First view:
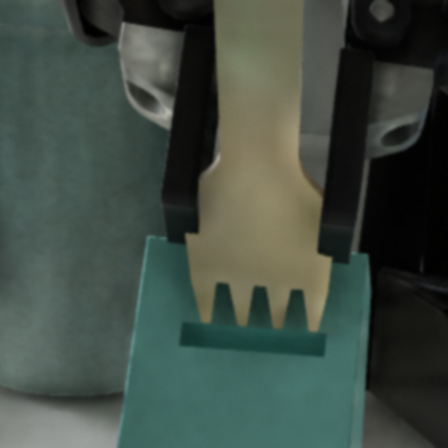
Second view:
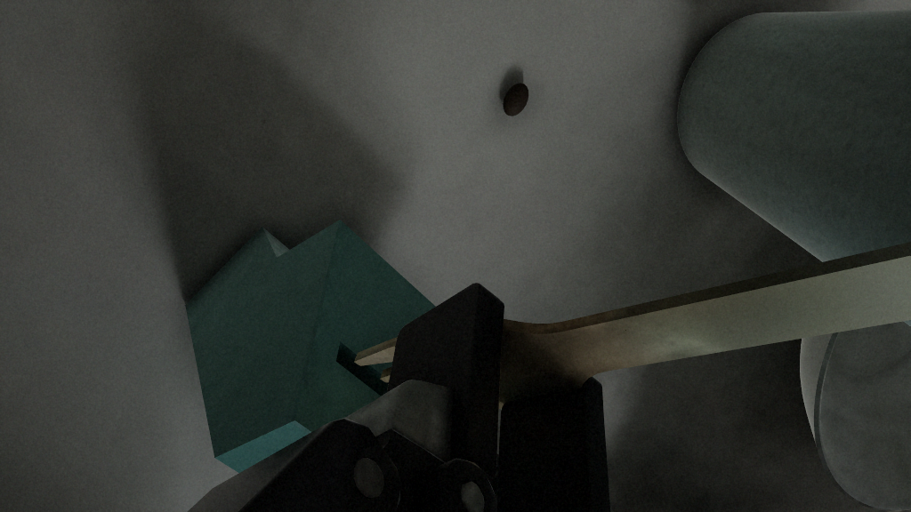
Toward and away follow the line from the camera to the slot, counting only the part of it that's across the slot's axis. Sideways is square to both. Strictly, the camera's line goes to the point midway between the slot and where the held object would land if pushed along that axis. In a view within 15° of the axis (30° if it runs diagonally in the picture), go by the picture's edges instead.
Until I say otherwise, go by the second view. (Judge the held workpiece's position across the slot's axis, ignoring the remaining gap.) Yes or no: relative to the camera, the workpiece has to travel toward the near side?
No
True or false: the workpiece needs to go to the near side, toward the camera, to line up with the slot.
False
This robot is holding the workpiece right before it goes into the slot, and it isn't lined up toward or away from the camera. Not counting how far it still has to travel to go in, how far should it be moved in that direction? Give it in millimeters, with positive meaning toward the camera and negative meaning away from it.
-2.8 mm
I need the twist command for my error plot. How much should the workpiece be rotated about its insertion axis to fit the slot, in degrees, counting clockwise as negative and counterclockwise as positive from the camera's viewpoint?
-2°
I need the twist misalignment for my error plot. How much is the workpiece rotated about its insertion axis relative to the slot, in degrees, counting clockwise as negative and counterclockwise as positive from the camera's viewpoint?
2°
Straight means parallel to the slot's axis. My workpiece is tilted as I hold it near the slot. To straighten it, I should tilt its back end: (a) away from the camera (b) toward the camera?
a
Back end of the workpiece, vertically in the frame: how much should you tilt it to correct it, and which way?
9°, up
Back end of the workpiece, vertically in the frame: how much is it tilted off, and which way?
9°, down
